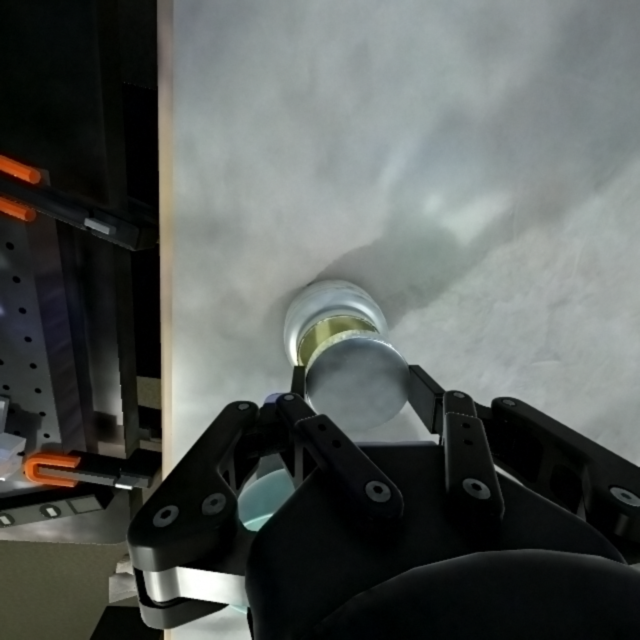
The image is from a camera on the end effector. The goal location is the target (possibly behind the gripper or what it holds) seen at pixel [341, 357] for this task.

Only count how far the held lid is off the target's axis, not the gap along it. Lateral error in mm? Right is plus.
4.9 mm
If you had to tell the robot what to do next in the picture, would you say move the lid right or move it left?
I'd say move it left.
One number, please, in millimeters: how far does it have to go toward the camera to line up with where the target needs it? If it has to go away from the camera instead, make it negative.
+10.9 mm
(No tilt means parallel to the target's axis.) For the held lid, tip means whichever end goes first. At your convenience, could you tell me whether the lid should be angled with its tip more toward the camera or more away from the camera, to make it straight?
Toward
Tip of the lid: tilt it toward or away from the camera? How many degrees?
Toward, 3°
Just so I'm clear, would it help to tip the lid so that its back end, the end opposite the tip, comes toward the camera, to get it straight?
No
